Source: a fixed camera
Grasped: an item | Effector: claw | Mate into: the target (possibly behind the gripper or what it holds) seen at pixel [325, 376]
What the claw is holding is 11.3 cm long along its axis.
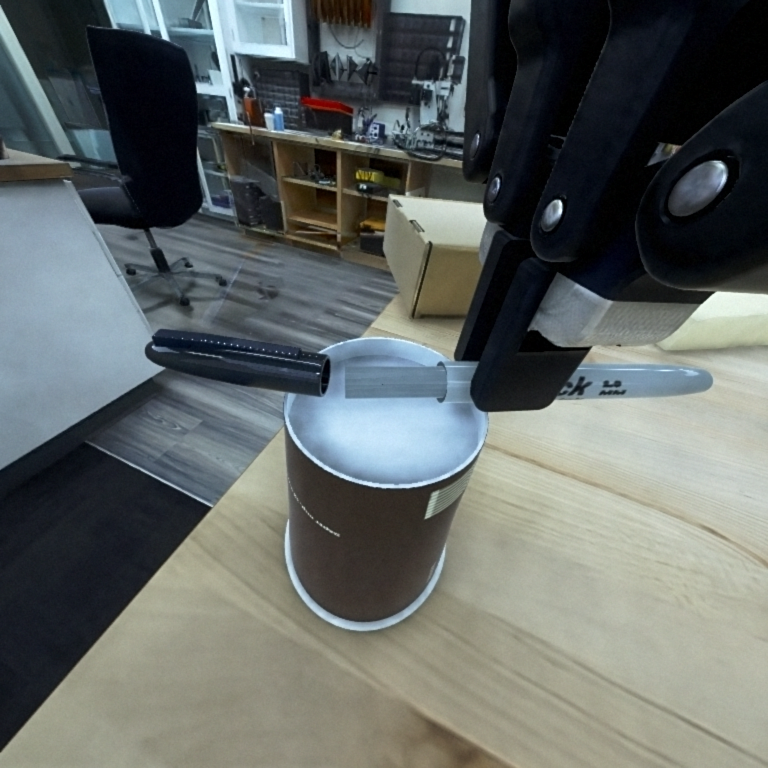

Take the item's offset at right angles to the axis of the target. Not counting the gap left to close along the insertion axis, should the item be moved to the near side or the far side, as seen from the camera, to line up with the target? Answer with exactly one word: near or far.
far
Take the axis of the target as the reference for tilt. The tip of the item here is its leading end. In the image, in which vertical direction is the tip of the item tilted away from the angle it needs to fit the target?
Down
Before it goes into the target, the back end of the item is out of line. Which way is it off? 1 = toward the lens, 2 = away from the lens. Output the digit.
2
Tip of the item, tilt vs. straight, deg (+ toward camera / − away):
8°
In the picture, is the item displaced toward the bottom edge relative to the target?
Yes
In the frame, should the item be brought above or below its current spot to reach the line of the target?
Above
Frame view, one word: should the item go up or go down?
up
